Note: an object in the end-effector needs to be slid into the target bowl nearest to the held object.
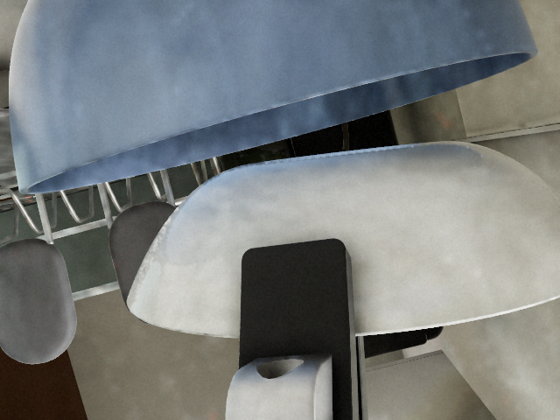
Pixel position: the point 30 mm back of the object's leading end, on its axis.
[353, 250]
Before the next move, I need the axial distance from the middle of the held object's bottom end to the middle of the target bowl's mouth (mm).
13.4 mm
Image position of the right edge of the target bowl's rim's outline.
[514, 65]
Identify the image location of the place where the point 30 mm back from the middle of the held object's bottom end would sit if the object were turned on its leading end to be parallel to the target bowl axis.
[367, 248]
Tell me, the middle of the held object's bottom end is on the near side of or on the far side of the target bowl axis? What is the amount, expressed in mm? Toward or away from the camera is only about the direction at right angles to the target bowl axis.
Unclear from this view: probably between 29.0 mm to the near side and 9.0 mm to the near side. A closer look or another angle would help.
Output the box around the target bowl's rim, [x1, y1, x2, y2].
[27, 53, 530, 190]
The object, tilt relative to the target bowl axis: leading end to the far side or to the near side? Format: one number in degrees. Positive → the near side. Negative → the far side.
1
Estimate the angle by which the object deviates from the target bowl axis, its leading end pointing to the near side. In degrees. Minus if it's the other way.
1
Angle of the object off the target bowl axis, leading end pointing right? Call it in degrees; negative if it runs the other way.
8
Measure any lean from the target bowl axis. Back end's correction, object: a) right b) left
a
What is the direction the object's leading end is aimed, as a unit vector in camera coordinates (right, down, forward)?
[-0.12, -0.99, -0.10]
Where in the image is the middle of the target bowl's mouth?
[277, 129]
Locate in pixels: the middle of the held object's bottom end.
[342, 152]
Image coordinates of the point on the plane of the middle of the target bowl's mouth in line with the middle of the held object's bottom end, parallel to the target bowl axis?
[331, 109]
